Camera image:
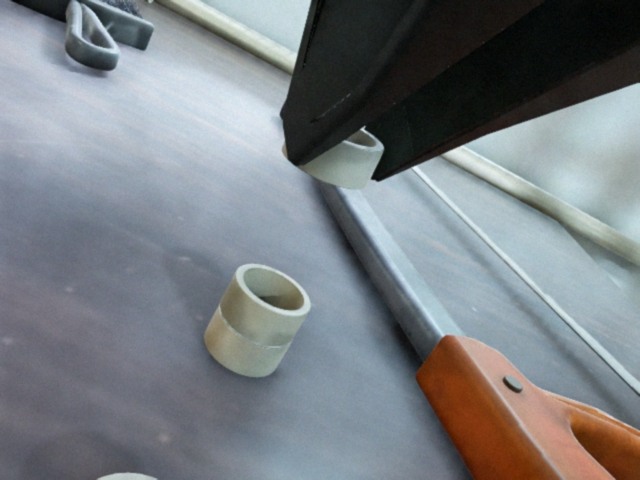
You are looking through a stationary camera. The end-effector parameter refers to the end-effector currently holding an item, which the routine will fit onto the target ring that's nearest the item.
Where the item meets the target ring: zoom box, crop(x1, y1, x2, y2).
crop(150, 70, 440, 360)
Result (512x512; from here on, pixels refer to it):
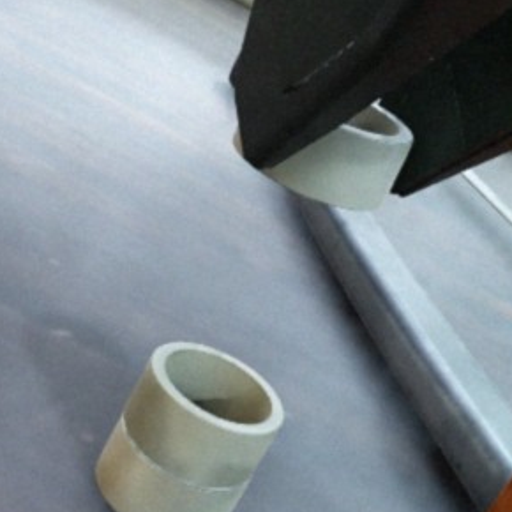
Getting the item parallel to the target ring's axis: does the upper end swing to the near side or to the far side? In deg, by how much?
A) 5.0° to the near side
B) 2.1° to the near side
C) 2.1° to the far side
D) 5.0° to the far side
C
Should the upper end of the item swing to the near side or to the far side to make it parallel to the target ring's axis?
Far side
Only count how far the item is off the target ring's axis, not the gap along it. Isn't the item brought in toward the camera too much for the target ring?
Yes
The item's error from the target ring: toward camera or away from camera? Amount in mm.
Toward camera, 2.6 mm.
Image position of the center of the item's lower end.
(308, 170)
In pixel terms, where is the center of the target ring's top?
(219, 385)
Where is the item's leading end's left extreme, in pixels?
(233, 136)
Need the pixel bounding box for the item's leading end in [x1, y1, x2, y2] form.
[231, 132, 382, 212]
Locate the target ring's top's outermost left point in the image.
(154, 350)
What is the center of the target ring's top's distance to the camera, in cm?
14.6 cm
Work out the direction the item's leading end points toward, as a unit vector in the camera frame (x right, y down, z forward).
[-0.38, 0.83, 0.40]
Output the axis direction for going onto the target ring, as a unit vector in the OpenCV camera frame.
[-0.46, 0.81, 0.36]
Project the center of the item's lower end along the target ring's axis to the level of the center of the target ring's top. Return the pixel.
(193, 381)
